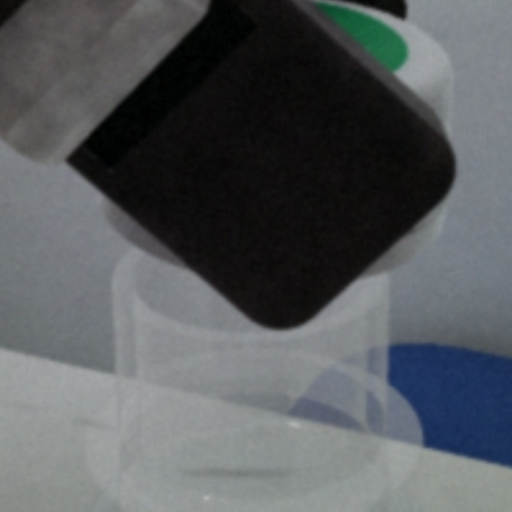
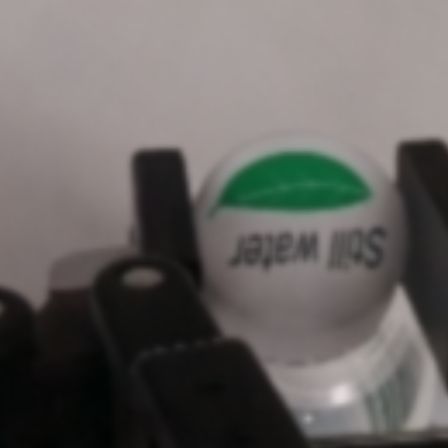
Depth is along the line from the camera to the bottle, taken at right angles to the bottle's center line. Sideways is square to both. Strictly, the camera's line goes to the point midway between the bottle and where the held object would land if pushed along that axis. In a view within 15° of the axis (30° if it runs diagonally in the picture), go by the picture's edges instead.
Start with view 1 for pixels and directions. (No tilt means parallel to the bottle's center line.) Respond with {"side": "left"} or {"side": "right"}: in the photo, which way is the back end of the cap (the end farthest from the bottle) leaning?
{"side": "right"}
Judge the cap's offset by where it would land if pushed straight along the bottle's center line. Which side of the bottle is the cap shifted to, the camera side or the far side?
The far side, 6.2 mm.
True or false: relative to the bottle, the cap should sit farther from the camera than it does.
False
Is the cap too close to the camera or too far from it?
Too far
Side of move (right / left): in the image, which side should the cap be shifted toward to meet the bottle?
Left
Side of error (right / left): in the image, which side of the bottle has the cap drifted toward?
Right
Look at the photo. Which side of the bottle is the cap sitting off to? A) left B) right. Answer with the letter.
B
